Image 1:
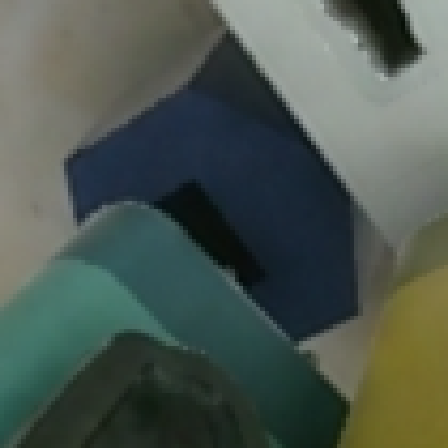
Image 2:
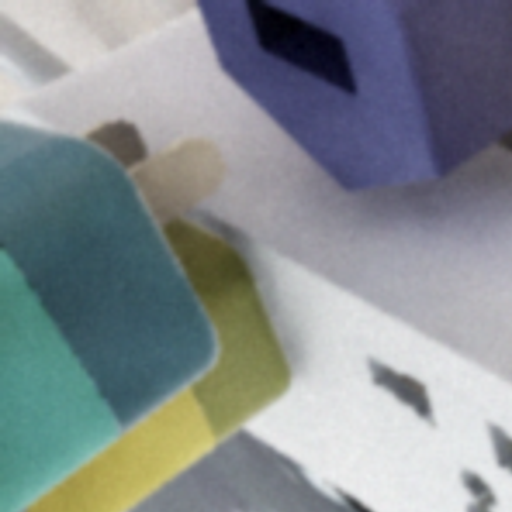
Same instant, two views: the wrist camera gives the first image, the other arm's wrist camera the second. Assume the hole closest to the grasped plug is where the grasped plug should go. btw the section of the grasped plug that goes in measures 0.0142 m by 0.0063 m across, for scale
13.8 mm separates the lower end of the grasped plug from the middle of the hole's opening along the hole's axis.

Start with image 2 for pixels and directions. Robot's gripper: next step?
Swing the grasped plug's back end 5 degrees away from the camera, pivoting on its leading end. Turn it 12 degrees clockwise, as seen from its back end. Shift the grasped plug 3 mm up in the image and 10 mm towards the camera. Then guide it straight in.
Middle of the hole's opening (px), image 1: [209, 240]
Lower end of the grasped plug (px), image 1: [262, 319]
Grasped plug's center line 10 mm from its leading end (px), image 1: [229, 367]
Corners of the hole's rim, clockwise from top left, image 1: [150, 204], [194, 178], [268, 276], [223, 300]
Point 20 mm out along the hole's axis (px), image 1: [155, 333]
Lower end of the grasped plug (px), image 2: [177, 144]
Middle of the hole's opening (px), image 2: [300, 44]
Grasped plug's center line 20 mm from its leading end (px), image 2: [15, 241]
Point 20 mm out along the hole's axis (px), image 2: [141, 132]
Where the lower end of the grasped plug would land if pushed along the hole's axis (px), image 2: [279, 86]
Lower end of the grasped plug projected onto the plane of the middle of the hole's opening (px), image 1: [292, 254]
